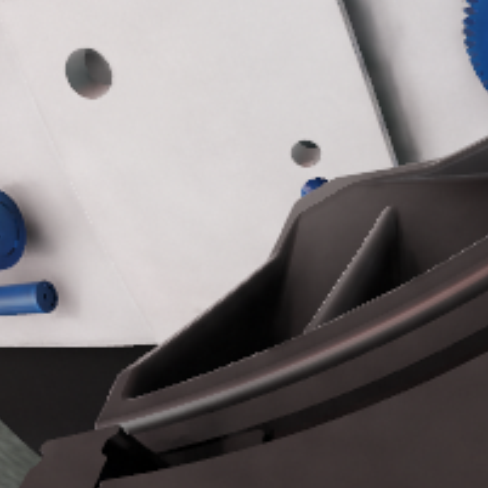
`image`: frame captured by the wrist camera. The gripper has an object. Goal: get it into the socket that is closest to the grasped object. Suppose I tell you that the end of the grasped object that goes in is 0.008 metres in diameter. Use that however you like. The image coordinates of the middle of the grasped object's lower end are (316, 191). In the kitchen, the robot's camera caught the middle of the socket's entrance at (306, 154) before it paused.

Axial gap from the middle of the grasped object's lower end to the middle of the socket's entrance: 0.0282 m

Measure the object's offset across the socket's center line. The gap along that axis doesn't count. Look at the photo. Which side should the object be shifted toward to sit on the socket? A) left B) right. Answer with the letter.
A

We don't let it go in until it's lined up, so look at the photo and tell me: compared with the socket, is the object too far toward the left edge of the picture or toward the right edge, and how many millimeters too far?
Toward the right edge, 4.9 mm
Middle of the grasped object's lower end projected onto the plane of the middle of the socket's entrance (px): (325, 144)

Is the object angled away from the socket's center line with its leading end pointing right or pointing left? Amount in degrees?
Can't tell exactly from this view: somewhere between 23.0 degrees left and 24.0 degrees right. A closer look or another angle would help.
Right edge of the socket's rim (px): (321, 156)

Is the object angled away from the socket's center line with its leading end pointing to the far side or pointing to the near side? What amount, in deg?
Hard to tell from this view: somewhere between 1.0 degrees to the near side and 46.0 degrees to the far side. A closer look or another angle would help.
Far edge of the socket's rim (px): (303, 167)

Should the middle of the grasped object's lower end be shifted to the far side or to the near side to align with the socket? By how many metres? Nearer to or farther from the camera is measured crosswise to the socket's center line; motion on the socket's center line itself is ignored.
0.0045 m to the far side

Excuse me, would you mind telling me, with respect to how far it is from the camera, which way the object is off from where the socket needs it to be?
Too near the camera
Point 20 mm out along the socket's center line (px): (298, 186)
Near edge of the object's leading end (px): (318, 176)
